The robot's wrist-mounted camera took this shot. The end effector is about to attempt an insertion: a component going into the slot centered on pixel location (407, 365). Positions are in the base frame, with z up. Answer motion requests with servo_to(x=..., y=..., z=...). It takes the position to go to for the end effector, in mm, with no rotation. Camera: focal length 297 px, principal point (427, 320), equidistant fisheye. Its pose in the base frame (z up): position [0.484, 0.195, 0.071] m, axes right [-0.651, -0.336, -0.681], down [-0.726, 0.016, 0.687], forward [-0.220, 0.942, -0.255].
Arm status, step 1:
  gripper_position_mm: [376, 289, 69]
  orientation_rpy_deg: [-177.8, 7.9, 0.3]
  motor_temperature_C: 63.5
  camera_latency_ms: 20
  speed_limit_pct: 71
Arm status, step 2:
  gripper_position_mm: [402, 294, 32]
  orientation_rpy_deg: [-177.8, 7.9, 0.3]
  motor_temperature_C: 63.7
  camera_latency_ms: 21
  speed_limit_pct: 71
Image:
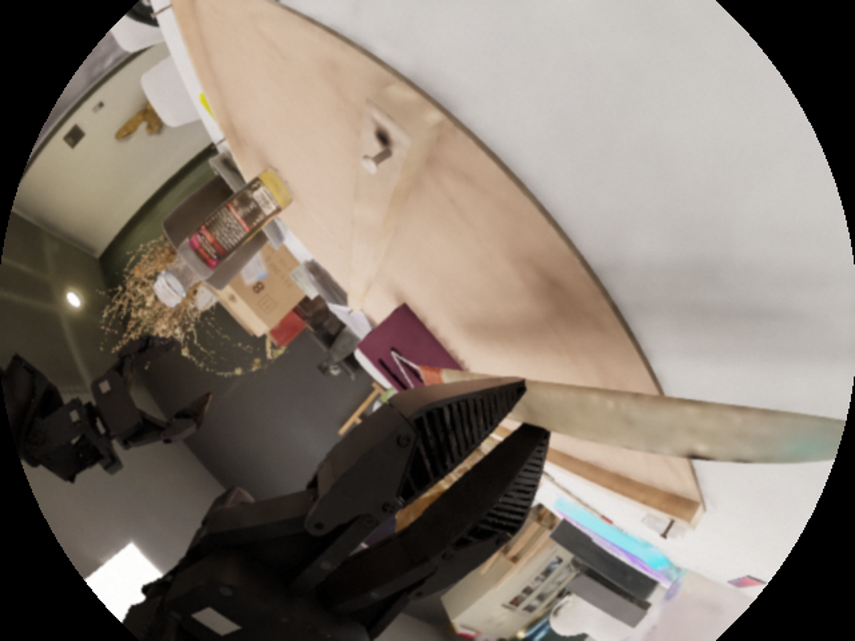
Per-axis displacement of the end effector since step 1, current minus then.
[26, 5, -37]
